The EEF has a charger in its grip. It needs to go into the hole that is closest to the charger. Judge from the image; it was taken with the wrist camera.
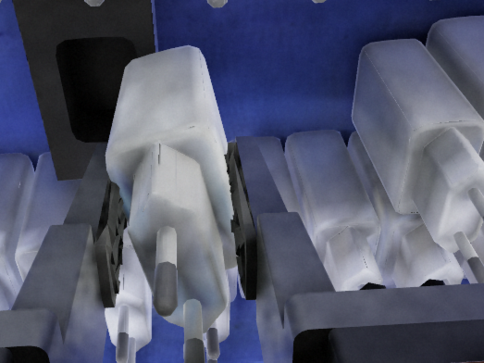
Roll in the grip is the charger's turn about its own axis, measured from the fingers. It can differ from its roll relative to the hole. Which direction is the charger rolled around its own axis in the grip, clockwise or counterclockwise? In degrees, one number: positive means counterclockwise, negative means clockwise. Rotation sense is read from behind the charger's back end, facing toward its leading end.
12.2
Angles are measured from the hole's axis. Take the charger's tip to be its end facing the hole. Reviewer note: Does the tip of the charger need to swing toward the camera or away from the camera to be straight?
The tip needs to swing 10.1° toward the camera.
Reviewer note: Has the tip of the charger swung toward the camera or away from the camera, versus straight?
The tip has swung 10.1° away from the camera.
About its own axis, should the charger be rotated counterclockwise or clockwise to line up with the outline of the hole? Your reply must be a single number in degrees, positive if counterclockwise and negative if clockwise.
-12.2
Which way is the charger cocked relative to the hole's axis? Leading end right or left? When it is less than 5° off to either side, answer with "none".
none
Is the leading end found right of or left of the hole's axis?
Right
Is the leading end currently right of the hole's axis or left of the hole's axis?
Right
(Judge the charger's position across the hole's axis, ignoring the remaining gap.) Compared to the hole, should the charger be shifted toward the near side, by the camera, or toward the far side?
Toward the far side, 3.4 mm.
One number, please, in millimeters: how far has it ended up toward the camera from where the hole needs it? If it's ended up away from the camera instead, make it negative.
+3.4 mm
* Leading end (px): (178,110)
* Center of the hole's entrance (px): (102,93)
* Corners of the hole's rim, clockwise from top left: (52,39), (134,35), (146,139), (74,143)
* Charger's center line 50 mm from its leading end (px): (179,201)
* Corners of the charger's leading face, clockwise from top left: (120,60), (200,39), (230,154), (158,172)
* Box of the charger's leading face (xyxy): [120, 39, 230, 172]
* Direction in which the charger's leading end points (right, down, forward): [-0.04, -0.47, 0.88]
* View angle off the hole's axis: 33.6°
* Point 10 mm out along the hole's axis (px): (100,110)
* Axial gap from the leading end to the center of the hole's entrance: 13.0 mm
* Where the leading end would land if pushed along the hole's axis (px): (176,87)
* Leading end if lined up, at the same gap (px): (99,116)
